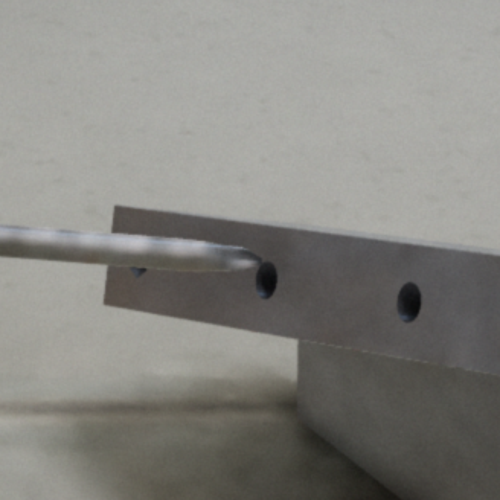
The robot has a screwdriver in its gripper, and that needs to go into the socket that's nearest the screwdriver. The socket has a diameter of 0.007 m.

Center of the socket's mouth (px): (266, 280)
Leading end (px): (261, 261)
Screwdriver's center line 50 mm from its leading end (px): (19, 241)
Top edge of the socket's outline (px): (268, 261)
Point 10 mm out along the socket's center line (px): (220, 276)
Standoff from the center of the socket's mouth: 3 mm
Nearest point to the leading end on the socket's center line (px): (253, 279)
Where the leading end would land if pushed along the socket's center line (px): (273, 262)
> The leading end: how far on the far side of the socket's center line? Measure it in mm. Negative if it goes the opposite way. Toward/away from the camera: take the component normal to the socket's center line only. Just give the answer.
-2
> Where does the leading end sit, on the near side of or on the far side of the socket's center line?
Near side
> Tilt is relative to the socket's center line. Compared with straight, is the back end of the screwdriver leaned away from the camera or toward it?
Away from the camera
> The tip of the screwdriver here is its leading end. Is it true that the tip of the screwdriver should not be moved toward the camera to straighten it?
Yes
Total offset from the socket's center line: 4 mm
